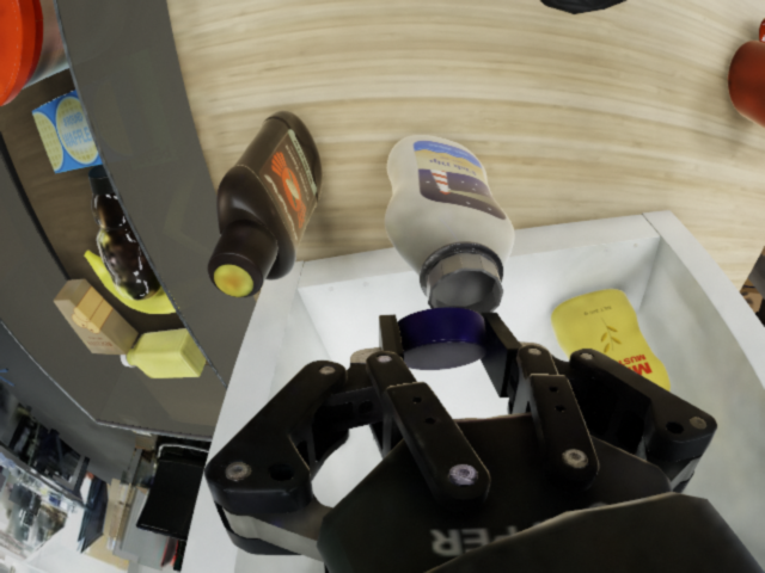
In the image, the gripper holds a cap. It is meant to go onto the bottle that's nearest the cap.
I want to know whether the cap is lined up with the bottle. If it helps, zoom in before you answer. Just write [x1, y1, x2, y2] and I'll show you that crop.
[300, 220, 550, 470]
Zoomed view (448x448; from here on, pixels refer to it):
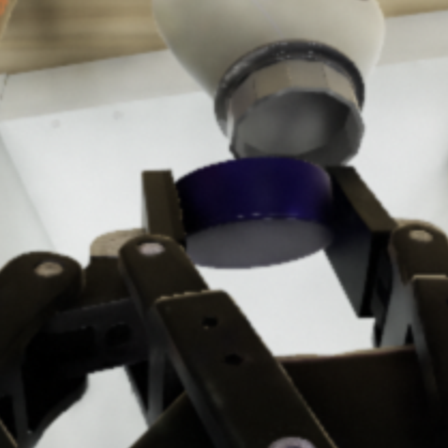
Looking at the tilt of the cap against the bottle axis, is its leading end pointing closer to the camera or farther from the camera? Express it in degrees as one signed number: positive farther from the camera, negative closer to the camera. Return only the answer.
-20
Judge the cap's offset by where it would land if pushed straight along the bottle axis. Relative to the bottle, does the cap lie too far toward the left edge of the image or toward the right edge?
It lies too far toward the left edge.
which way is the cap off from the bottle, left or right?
left
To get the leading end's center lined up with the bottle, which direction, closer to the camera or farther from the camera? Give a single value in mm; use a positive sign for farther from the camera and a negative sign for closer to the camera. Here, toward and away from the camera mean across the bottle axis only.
-4.6
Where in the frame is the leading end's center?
(248, 191)
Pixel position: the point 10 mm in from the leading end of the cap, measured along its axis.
(252, 230)
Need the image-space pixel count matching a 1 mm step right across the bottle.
4.0
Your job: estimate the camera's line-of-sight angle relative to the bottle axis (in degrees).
44 deg
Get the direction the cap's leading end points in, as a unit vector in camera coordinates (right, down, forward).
[-0.03, -0.87, 0.48]
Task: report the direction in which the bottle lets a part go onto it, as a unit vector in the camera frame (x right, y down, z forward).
[0.02, -0.66, 0.75]
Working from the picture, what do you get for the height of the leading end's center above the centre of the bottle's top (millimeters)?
10.5 mm
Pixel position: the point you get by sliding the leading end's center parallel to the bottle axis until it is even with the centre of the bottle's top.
(245, 161)
